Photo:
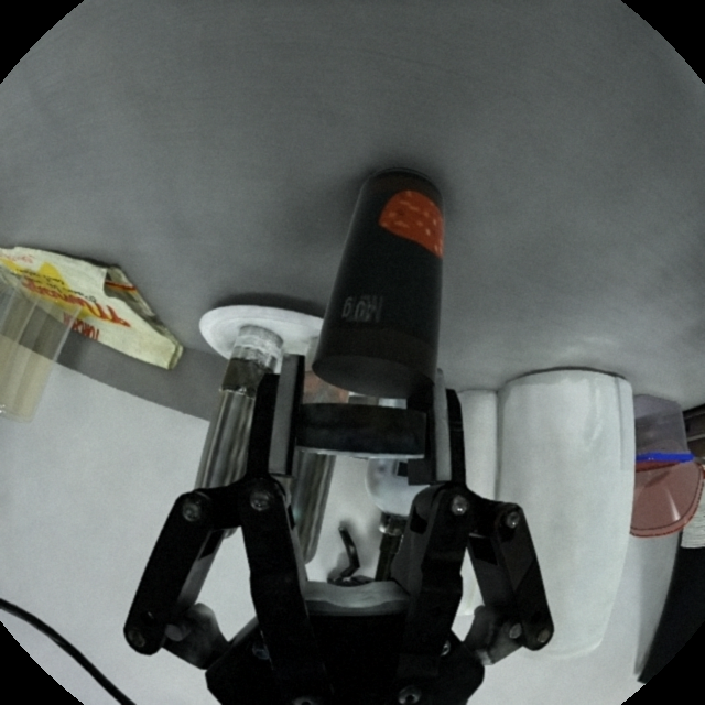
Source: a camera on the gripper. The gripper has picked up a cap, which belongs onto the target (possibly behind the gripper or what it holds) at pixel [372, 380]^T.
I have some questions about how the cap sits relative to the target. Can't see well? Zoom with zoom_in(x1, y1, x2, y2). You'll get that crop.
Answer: zoom_in(240, 260, 510, 530)
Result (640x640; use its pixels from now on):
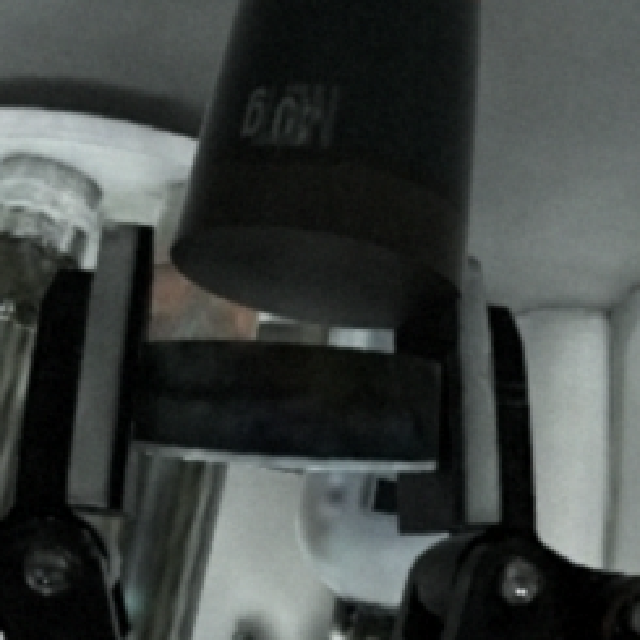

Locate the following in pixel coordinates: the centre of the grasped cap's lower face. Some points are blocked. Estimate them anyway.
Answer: [286, 362]

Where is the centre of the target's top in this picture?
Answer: [313, 286]

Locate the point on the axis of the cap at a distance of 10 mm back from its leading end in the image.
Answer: [281, 438]

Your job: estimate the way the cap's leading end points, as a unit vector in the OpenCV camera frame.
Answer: [0.07, -0.95, 0.30]

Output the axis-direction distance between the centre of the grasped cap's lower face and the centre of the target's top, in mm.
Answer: 10.9 mm

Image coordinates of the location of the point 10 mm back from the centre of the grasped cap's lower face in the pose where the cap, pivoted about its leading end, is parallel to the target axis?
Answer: [272, 436]

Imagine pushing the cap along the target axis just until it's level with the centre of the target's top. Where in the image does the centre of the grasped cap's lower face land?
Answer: [301, 284]

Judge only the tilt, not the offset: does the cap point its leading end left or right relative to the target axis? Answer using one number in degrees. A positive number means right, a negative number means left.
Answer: -6.9

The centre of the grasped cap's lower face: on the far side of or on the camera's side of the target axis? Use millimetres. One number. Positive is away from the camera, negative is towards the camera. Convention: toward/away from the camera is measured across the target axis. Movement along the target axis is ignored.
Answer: 0.2

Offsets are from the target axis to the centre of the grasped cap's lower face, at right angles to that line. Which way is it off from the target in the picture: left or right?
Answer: Left

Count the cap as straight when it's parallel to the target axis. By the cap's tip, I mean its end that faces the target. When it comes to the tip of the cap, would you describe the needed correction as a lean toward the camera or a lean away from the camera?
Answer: Away
